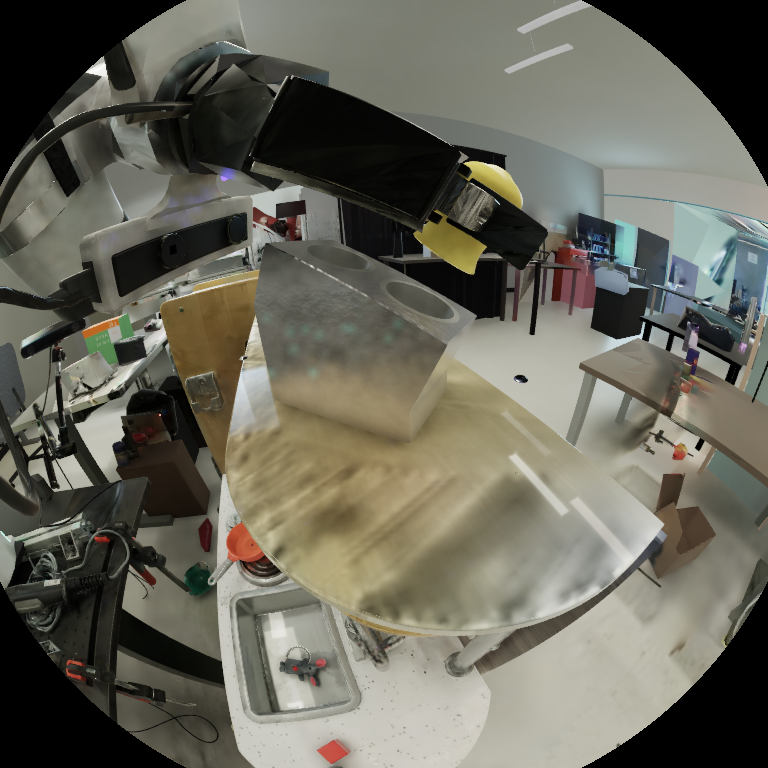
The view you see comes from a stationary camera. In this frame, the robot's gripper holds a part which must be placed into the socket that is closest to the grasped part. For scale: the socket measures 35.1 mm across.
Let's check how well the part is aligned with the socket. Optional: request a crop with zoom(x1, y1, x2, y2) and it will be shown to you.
zoom(330, 120, 590, 380)
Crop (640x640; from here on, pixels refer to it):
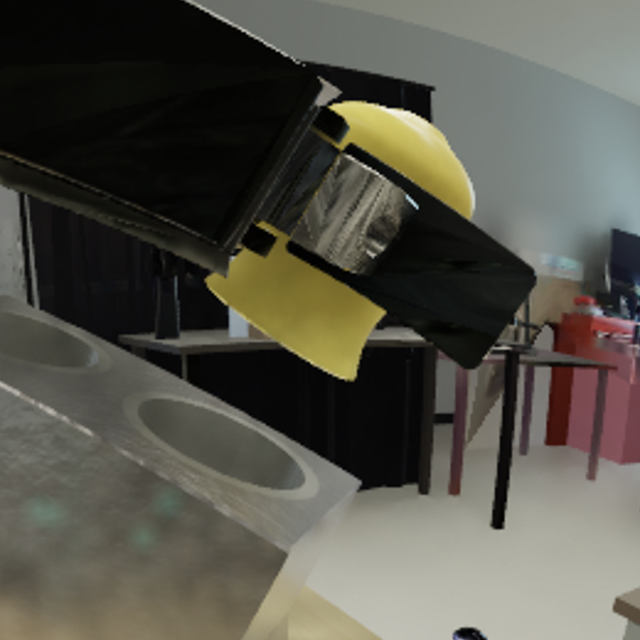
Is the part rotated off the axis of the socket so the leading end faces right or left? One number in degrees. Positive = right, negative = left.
-9
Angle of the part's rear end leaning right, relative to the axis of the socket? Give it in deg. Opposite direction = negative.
9
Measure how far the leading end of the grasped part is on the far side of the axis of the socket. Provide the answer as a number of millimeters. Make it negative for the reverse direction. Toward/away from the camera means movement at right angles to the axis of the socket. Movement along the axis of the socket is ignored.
6.4
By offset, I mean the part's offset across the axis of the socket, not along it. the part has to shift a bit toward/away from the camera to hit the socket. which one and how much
toward, 6.4 mm
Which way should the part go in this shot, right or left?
It should go left.
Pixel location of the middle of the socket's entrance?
[223, 440]
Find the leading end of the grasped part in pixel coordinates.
[280, 328]
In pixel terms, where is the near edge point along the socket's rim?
[209, 468]
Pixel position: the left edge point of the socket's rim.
[140, 403]
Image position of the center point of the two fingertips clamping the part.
[479, 309]
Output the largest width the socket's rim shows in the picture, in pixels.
182
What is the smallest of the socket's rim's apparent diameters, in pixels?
54
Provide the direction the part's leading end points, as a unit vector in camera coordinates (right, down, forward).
[-0.49, 0.66, 0.57]
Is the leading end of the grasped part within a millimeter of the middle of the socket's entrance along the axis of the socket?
No
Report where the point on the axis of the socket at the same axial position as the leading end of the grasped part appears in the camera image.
[273, 331]
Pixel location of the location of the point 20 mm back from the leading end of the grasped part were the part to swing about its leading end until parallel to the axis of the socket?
[323, 236]
